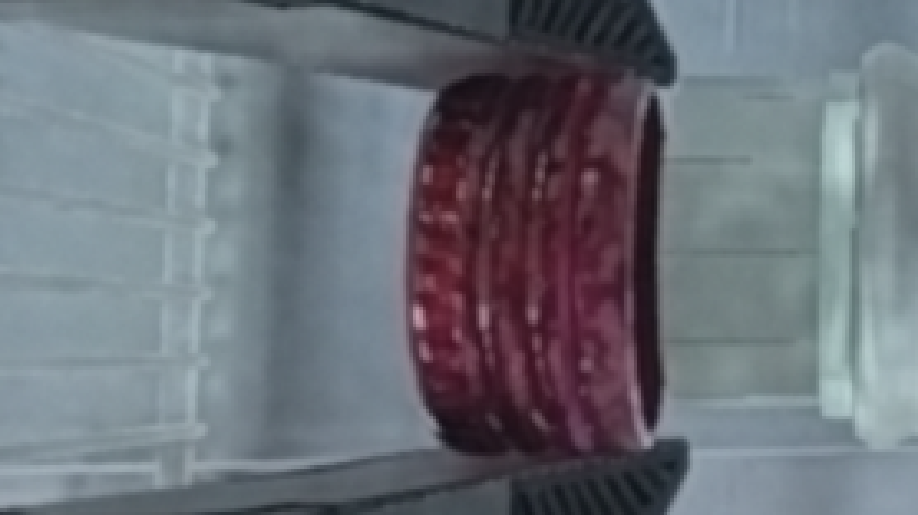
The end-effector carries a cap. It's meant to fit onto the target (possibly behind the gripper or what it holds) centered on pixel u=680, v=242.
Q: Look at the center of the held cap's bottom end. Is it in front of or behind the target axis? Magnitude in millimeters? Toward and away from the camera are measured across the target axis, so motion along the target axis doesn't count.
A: Unclear from this view: somewhere between 4 mm in front and 8 mm behind. I'd look again from closer, or from another side.

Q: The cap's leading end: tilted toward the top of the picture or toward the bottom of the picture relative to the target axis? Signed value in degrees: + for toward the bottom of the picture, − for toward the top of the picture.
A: -0.8

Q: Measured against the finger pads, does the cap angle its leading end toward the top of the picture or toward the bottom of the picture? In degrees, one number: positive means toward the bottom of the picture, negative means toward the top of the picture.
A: +0.7

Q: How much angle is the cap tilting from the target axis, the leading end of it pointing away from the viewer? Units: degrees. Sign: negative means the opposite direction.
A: +1.5

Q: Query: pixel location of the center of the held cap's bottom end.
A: (656, 262)

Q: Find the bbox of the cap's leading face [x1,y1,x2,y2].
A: [634, 74, 674, 452]

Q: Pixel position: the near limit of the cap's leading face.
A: (633, 263)

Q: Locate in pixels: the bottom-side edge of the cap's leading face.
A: (655, 451)

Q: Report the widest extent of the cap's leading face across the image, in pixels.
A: 378 px

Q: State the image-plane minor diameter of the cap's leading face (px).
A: 40 px

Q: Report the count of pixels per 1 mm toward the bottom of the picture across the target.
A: 10.0

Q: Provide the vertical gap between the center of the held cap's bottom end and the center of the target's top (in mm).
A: 3 mm

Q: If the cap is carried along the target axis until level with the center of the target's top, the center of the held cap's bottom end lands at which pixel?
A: (683, 262)

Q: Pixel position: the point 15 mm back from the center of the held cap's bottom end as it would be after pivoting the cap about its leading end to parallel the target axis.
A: (495, 262)
